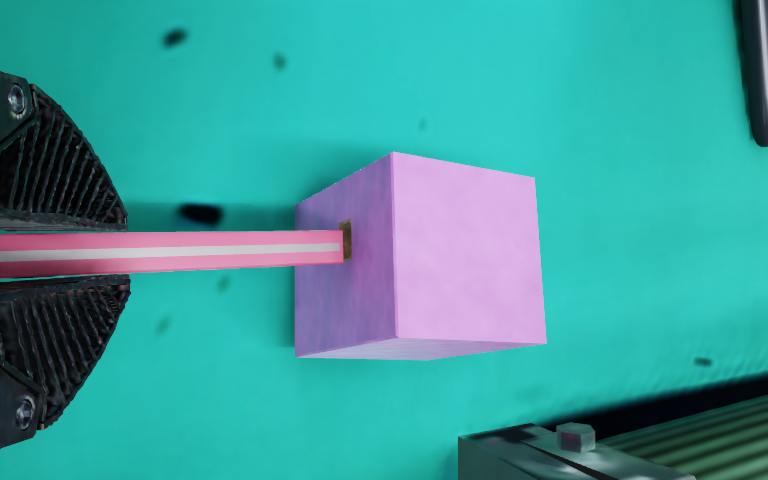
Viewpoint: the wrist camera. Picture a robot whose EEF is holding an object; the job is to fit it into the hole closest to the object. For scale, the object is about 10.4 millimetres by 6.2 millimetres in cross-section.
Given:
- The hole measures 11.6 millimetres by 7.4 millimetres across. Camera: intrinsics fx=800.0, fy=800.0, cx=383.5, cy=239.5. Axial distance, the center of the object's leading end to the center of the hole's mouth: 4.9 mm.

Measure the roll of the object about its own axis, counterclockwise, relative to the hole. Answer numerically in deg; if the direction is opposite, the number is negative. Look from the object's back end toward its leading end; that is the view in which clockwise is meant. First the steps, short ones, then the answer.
Across its leading end, its midline runs from (337, 230) to (338, 263)
Matched to the hole, that would run from (336, 230) to (340, 263)
So it's rolled about 10° clockwise
Final answer: -10
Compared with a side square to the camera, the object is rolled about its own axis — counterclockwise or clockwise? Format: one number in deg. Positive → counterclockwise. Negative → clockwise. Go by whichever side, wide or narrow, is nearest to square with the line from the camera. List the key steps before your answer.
Across its leading end, its midline runs from (337, 230) to (338, 263)
Square to the camera, that would run from (337, 230) to (338, 263)
So it's rolled about 0°
Final answer: 0
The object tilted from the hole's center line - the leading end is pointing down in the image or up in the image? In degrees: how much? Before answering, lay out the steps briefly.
Leading end at (338, 247)
50 mm back along its center line: (192, 251)
If it were straight, that would be at (180, 230)
The difference has a component of 19.1 px down in the image
At about 3.64 px/mm, that's 19.1 / 3.64 = 5.2 mm
Its back end leans asin(5.2 / 50) = 6° that way, so its leading end points up in the image
Final answer: up, 6°
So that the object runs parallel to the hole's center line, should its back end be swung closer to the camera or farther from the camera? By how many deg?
farther, 10°
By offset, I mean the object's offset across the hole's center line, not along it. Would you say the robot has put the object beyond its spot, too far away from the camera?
No
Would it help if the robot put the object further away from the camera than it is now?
Yes
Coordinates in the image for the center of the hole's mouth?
(345, 241)
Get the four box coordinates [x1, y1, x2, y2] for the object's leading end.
[331, 230, 344, 263]
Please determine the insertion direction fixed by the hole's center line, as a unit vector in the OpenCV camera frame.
[0.85, 0.10, 0.52]
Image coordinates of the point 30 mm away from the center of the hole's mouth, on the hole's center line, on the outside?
(258, 231)
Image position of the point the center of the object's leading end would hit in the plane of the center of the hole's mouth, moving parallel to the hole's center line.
(351, 248)
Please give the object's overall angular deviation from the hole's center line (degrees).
12°
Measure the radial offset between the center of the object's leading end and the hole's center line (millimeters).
5.2 mm
